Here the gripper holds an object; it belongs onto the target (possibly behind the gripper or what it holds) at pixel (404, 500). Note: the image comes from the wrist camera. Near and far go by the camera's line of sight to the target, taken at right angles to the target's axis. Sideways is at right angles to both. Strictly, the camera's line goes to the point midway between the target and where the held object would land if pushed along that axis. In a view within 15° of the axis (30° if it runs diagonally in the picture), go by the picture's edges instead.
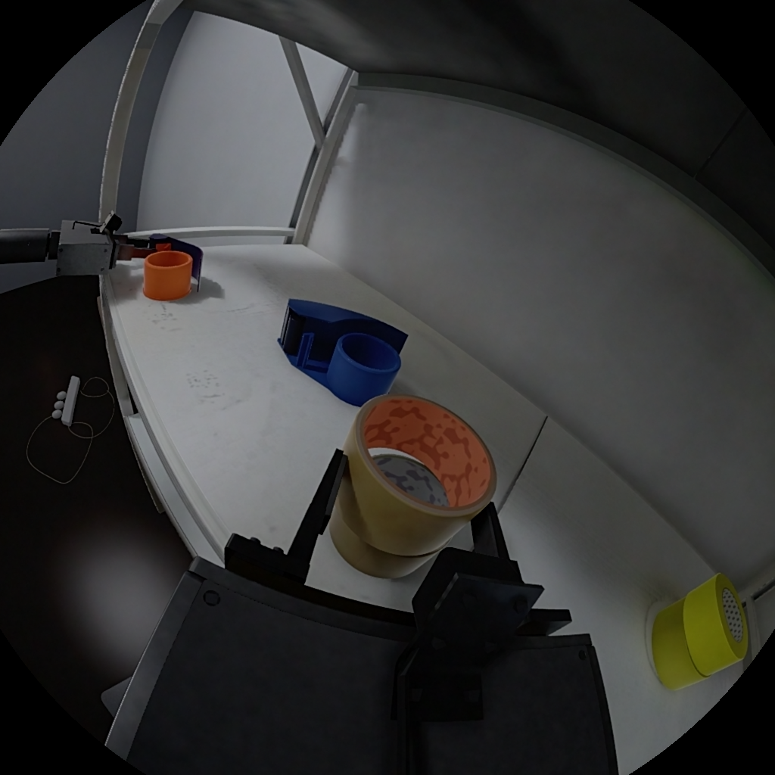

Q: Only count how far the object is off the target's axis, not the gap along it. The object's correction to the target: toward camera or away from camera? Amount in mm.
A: Away from camera, 11 mm.
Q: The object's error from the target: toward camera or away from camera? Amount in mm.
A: Toward camera, 11 mm.
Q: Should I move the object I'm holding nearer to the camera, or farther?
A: I should move it farther.
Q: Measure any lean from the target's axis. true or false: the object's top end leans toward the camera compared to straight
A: false
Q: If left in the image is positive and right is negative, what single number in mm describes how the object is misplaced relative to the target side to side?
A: +7 mm
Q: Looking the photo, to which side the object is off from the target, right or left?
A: Left
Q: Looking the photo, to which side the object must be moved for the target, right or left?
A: Right
